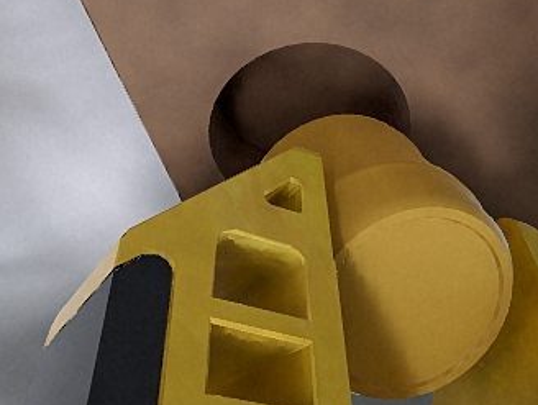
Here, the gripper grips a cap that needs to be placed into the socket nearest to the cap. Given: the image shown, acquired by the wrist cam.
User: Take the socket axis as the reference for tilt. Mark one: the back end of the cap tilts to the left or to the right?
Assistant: right

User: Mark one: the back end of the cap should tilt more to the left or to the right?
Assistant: left

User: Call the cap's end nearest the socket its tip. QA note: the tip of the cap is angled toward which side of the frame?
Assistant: Left

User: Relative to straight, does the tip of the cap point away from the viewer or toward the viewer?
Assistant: away

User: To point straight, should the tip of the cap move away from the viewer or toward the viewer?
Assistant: toward

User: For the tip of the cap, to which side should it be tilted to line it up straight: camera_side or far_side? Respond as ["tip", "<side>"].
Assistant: ["tip", "camera_side"]

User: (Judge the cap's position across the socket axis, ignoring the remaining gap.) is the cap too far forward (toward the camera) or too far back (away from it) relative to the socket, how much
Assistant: too far back, 9 mm

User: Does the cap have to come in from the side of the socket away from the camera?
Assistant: Yes

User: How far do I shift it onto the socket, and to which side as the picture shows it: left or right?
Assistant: 3 mm to the left

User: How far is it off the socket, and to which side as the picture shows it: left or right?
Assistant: 3 mm to the right
